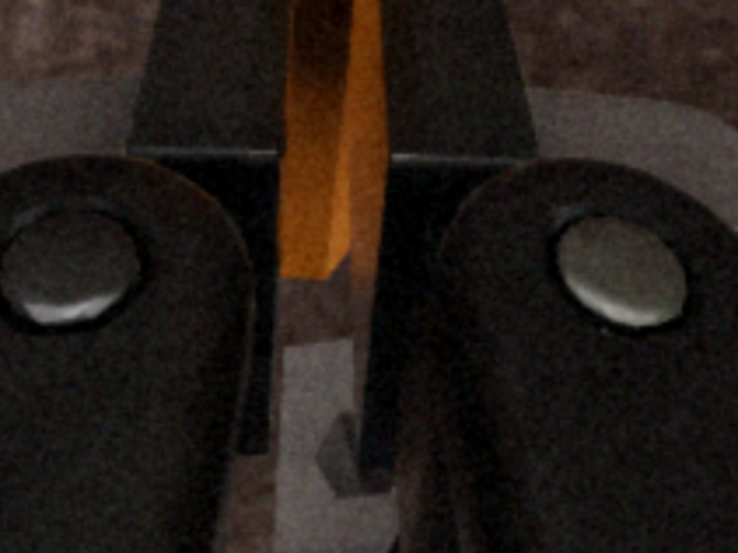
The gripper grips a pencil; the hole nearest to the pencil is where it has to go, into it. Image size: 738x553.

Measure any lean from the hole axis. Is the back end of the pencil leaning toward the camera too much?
Yes
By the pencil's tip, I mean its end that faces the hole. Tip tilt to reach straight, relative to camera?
4° toward the camera.
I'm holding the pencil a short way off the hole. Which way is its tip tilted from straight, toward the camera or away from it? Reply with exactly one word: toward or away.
away
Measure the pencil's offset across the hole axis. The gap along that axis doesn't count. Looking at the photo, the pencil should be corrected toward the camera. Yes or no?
Yes
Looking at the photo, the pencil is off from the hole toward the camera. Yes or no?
No
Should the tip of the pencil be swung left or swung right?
It should be swung right.
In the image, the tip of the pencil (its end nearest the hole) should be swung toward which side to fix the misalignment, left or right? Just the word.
right
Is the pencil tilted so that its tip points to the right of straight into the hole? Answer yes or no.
no
